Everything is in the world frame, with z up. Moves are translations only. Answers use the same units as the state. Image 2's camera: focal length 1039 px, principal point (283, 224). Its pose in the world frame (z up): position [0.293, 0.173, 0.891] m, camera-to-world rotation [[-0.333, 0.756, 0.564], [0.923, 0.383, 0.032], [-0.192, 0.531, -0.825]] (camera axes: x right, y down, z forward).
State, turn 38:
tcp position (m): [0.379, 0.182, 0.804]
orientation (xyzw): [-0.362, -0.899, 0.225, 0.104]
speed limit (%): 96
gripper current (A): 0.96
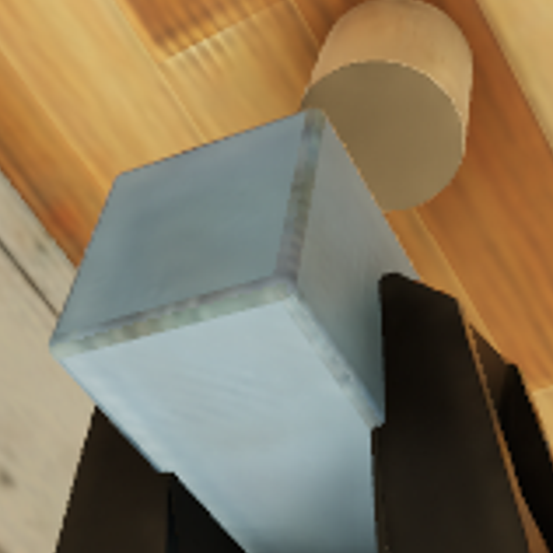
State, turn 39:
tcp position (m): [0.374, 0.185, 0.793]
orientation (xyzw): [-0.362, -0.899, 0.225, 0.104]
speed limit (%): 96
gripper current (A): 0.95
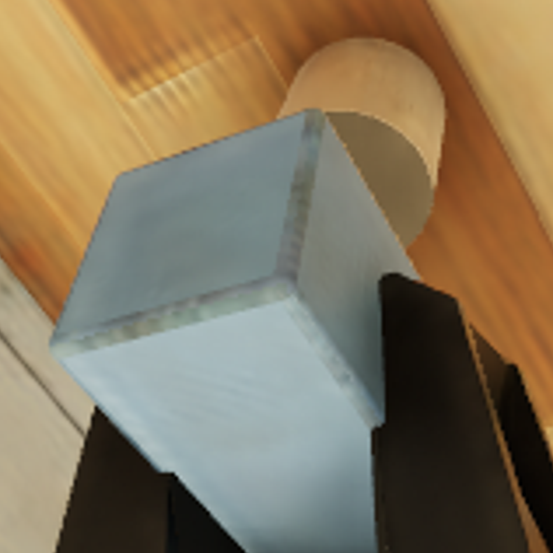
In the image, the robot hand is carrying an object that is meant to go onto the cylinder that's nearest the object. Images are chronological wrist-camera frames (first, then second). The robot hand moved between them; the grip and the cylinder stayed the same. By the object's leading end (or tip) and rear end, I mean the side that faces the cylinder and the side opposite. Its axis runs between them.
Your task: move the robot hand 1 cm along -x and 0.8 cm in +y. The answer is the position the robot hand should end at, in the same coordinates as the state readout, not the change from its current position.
[0.364, 0.193, 0.793]
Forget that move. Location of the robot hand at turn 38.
[0.379, 0.182, 0.804]
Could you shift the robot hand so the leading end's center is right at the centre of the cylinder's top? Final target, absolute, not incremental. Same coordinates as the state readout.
[0.377, 0.183, 0.760]
